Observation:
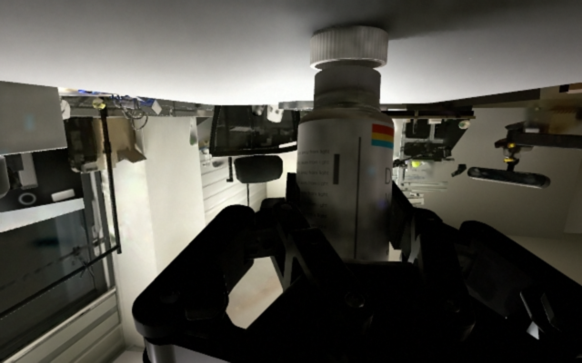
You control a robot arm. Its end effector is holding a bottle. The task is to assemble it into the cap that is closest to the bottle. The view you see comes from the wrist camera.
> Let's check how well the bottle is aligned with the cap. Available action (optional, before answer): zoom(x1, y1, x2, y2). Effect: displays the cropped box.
zoom(210, 0, 540, 330)
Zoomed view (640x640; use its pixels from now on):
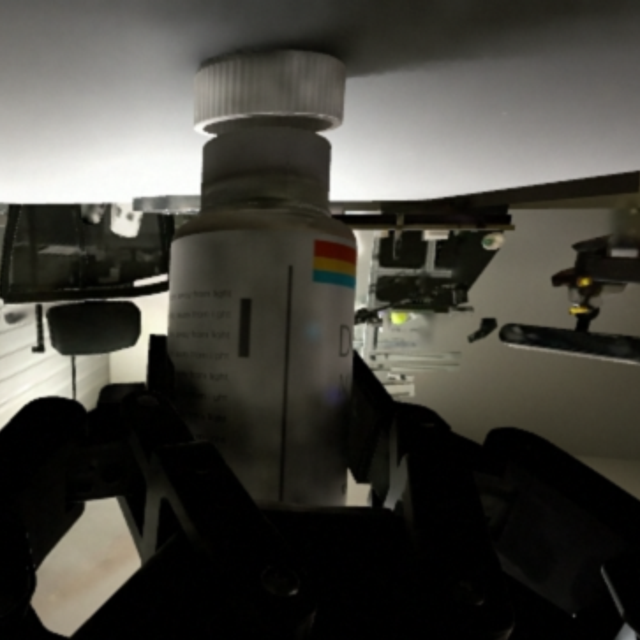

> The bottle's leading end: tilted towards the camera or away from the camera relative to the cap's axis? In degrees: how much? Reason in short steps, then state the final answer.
If it were straight, the bottle would be seen about 83° from end-on
It's seen about 71° from end-on
Its back end leans 83 - 71 = 12° towards the camera, so its leading end points away from the camera
=> away, 12°
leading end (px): (265, 150)
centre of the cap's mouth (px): (266, 127)
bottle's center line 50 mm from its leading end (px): (258, 331)
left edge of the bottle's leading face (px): (202, 152)
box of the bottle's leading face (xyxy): [202, 126, 331, 170]
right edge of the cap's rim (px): (332, 125)
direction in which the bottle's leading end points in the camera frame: [0.04, -1.00, -0.01]
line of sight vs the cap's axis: 81°
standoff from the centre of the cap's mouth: 6.0 mm
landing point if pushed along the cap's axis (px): (266, 127)
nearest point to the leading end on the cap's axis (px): (265, 150)
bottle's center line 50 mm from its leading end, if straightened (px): (259, 328)
